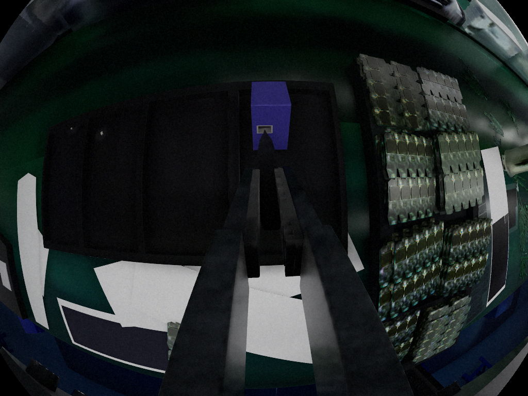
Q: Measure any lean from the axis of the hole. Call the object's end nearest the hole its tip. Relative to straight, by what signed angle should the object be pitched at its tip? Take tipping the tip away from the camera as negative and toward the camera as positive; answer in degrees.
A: +24°
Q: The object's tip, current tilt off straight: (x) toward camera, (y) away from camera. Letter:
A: y
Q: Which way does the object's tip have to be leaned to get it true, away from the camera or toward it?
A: Toward
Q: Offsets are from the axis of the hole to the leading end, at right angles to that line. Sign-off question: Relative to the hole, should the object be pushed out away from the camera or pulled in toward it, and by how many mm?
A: Out away from the camera, 2.8 mm
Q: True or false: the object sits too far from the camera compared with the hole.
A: False
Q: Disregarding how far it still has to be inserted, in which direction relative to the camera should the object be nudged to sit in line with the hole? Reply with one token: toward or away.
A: away
